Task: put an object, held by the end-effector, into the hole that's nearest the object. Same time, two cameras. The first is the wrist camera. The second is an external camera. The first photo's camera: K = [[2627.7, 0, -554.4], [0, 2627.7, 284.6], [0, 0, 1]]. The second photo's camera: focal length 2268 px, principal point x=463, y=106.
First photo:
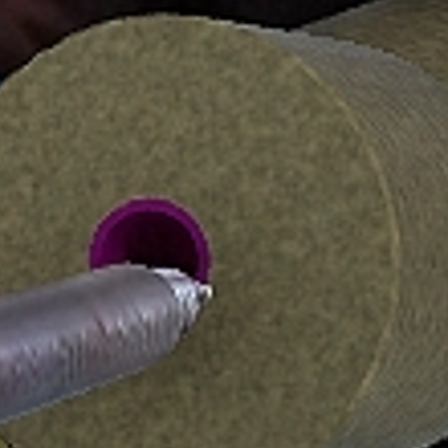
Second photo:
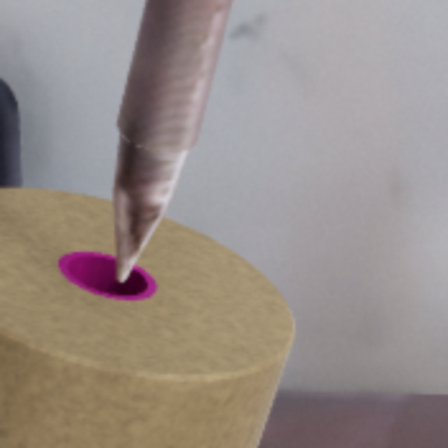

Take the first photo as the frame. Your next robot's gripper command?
Swing the object's tail end 6° toward the top of the picture and 3° further from the camera, pivoting on its leading end. Shift the object 3.0 mm toward the top of the picture and 7.4 mm further from the camera. Then guide it straight in.
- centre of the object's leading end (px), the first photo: x=207, y=290
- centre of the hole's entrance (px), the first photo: x=148, y=262
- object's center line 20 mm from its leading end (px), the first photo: x=132, y=315
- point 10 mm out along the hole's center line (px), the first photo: x=105, y=262
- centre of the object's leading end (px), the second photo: x=120, y=279
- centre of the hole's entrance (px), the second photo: x=107, y=275
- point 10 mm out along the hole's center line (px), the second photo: x=129, y=204
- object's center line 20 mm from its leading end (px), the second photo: x=156, y=136
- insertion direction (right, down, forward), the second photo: [-0.31, 0.90, 0.30]
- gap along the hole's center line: 3.4 mm
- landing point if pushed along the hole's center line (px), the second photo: x=113, y=304
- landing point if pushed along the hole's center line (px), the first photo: x=221, y=290
